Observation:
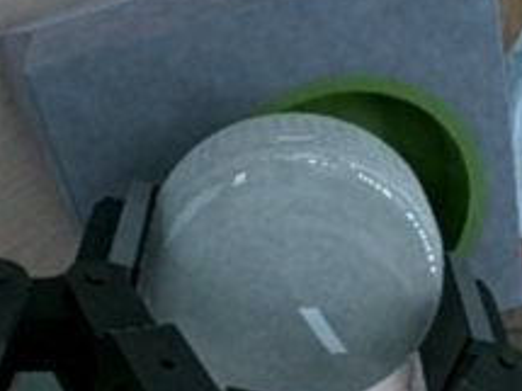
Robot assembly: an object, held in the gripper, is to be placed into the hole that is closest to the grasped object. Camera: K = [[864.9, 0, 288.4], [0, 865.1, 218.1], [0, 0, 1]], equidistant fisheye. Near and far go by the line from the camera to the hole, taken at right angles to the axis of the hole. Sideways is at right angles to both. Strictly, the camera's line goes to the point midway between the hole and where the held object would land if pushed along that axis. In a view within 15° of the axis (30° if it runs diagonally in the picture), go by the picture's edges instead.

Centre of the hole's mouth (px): (343, 218)
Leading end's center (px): (291, 246)
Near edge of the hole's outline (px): (292, 105)
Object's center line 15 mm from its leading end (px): (293, 277)
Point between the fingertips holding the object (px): (291, 248)
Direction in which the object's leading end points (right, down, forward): [-0.03, -0.45, 0.89]
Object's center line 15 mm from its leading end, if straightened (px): (304, 279)
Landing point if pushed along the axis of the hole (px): (275, 208)
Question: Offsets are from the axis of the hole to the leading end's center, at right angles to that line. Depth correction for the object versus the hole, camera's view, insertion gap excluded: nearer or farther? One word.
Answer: farther
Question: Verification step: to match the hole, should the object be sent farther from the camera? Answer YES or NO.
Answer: YES
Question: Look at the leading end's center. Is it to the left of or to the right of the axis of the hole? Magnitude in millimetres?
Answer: 15.3 mm left
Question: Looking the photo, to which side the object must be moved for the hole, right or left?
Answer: Right
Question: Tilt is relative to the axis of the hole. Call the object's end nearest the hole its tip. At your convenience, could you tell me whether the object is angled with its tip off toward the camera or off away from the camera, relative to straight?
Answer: Away
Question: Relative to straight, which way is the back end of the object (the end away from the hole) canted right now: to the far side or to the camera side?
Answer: Camera side
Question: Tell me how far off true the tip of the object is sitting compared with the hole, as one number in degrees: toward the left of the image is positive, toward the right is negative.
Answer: -8°
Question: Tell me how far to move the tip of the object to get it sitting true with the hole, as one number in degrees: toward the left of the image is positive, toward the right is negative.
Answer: 8°
